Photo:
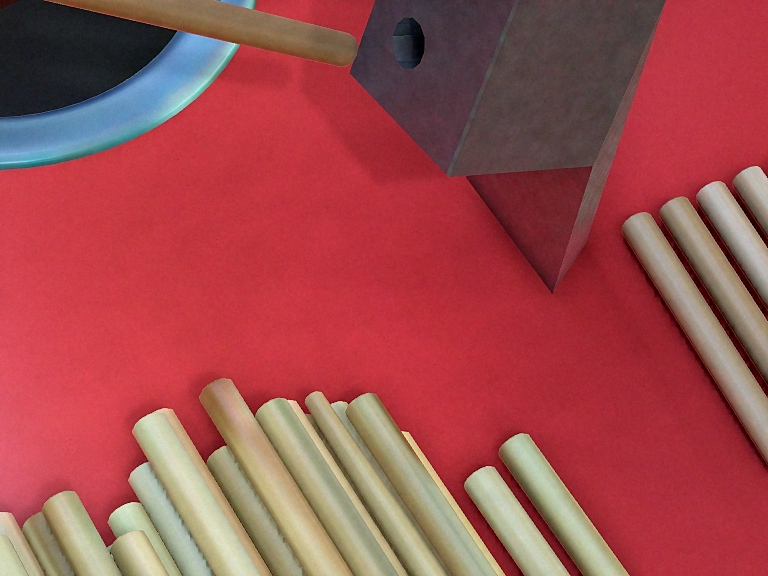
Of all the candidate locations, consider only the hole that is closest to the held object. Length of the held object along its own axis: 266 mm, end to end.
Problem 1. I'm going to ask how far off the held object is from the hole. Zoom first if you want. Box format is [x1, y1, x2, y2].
[200, 0, 470, 270]
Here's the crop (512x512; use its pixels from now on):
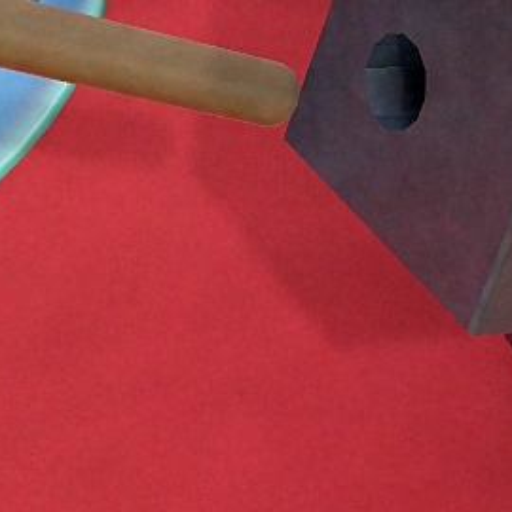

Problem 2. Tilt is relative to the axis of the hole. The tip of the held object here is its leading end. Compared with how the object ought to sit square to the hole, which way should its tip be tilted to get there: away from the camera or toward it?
Toward it

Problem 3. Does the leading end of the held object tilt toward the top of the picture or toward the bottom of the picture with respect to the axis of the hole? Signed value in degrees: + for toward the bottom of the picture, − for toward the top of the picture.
8.6

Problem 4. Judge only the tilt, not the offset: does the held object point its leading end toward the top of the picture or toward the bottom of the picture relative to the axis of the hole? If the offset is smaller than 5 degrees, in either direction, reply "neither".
Down

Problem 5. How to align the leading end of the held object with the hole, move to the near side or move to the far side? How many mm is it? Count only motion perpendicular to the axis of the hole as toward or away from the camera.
8.9 mm to the near side

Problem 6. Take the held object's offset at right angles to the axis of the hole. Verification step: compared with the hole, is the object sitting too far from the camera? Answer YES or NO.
YES
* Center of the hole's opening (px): x=395, y=82
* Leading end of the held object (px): x=275, y=95
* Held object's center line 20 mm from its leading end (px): x=159, y=68
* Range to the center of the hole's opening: 40.9 cm
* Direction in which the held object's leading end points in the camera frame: [0.55, 0.04, 0.83]
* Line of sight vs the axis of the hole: 51.7 degrees
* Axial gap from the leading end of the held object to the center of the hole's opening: 8.7 mm
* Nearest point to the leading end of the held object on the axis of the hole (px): x=327, y=84
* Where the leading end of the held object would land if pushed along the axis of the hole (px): x=342, y=93
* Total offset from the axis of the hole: 8.9 mm
